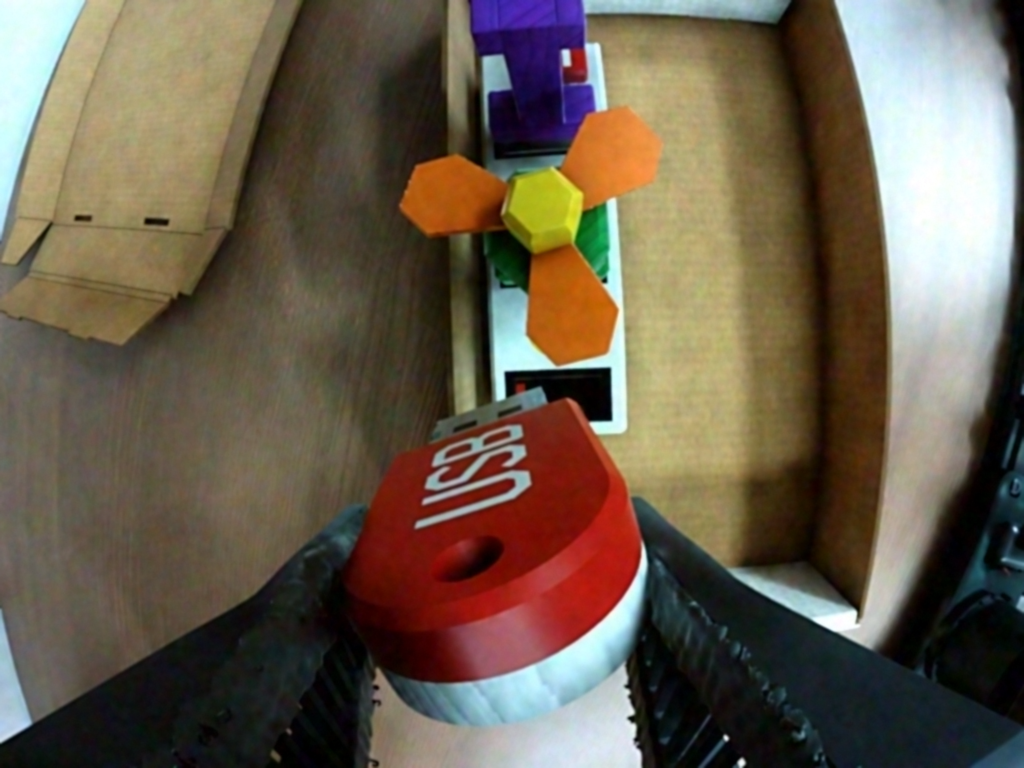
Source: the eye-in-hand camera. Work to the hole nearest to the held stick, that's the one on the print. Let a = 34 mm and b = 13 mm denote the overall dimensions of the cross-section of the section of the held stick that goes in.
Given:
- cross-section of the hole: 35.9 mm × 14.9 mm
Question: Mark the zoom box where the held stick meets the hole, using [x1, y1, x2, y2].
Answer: [210, 160, 700, 650]
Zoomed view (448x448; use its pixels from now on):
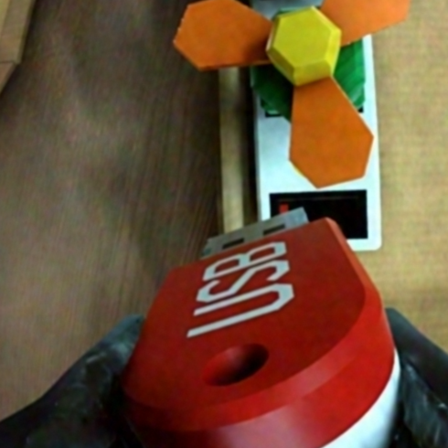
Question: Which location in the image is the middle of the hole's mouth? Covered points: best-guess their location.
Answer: [318, 216]
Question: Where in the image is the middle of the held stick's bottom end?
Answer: [260, 239]
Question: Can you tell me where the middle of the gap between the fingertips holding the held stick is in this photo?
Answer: [262, 338]
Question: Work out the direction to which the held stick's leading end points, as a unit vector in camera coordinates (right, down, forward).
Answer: [-0.03, -0.21, 0.98]
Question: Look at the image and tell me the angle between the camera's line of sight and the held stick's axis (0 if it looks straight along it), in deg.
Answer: 16
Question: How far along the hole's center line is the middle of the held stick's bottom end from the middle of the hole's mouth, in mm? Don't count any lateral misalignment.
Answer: Hard to tell from nearly end-on: probably 31 to 53 mm. A side view would settle it.
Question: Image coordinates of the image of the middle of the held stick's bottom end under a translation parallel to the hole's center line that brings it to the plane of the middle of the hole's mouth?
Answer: [277, 222]
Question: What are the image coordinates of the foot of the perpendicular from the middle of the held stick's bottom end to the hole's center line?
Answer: [315, 230]
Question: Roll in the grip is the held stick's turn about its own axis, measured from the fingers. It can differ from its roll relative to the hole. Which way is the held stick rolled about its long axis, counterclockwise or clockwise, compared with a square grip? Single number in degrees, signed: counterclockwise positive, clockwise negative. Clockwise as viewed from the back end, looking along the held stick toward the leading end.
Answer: 18
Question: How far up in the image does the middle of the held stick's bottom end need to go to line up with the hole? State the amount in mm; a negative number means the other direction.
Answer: 3.2
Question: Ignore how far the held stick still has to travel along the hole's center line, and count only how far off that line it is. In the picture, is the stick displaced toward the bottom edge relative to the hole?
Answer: Yes
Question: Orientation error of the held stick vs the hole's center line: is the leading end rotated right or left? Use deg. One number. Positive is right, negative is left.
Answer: -8
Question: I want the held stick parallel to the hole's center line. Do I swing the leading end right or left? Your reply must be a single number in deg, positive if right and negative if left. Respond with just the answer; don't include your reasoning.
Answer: 8
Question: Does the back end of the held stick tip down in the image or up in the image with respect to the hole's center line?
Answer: Down
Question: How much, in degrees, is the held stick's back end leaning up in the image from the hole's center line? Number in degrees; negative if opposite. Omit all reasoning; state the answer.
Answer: -7
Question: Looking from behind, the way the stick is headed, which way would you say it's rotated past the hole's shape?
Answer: Counterclockwise.
